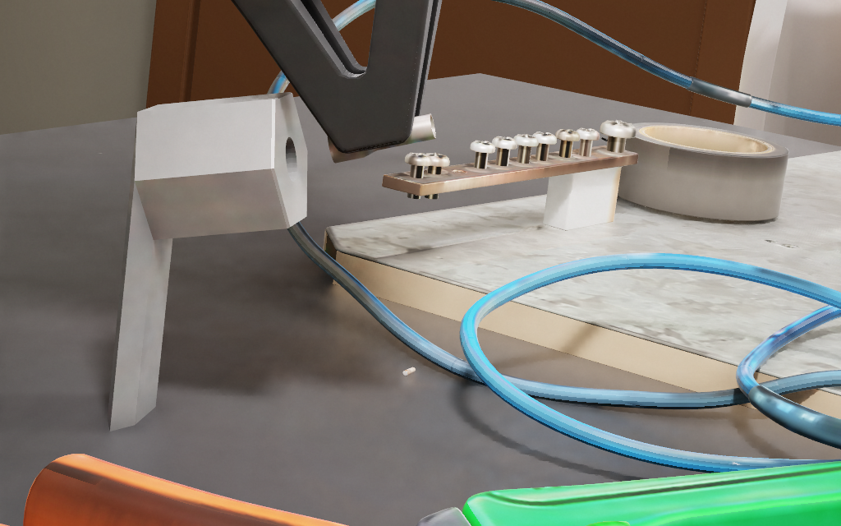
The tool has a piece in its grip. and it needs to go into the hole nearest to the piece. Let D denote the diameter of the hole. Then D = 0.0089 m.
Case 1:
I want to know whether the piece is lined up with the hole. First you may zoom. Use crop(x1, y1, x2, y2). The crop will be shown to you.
crop(240, 50, 440, 250)
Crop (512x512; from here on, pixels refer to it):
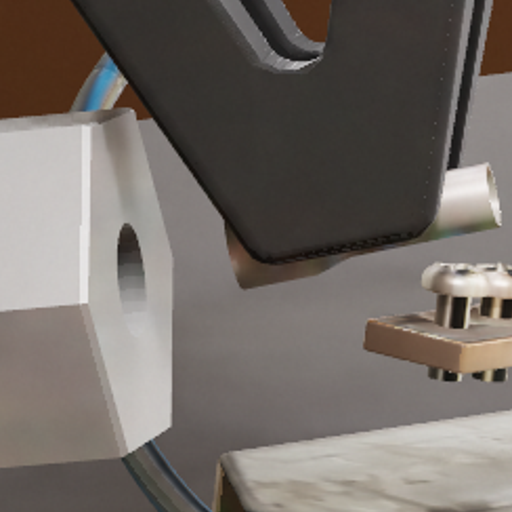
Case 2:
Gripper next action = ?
Tilt the piece's tail end 6 degrees down in the image and 3 degrees towards the camera, pivoting on its leading end. Move the piece 1.9 mm down in the image. Then slide it straight in.
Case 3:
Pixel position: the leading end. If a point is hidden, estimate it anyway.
x=235, y=246
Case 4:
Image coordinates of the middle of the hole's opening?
x=131, y=279
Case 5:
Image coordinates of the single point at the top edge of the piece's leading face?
x=226, y=202
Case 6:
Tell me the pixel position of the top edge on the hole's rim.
x=126, y=222
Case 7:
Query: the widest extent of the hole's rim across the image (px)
115 px
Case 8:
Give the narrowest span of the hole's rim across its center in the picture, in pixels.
27 px
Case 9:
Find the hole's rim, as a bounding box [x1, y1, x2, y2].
[116, 222, 146, 337]
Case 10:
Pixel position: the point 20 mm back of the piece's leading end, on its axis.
x=484, y=196
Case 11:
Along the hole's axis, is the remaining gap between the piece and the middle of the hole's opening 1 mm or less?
No
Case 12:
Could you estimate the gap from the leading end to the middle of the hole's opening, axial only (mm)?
8.6 mm
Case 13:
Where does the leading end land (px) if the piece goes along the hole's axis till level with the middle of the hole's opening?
x=128, y=256
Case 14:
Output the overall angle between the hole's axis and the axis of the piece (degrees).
7 degrees
